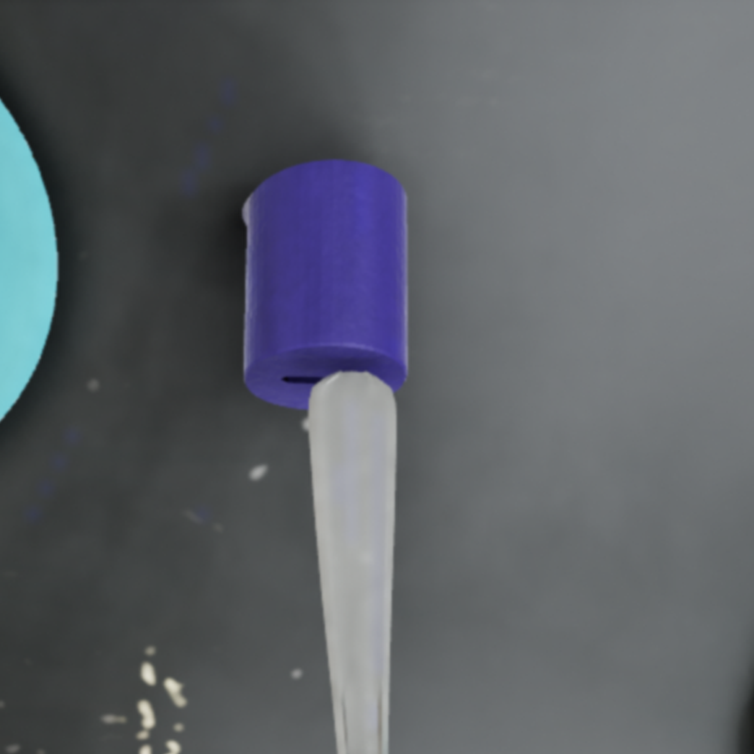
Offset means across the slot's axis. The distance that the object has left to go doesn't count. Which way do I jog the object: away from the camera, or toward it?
away
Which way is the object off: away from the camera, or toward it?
toward
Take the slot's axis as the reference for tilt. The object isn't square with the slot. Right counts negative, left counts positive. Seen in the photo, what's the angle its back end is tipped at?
-2°
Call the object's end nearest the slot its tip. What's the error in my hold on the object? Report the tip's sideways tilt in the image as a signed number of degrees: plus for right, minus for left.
-2°
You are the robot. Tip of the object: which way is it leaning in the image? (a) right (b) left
b
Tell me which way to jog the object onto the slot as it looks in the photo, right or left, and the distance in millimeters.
Left, 5 millimeters
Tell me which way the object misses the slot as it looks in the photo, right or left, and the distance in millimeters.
Right, 5 millimeters
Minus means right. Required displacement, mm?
5 mm
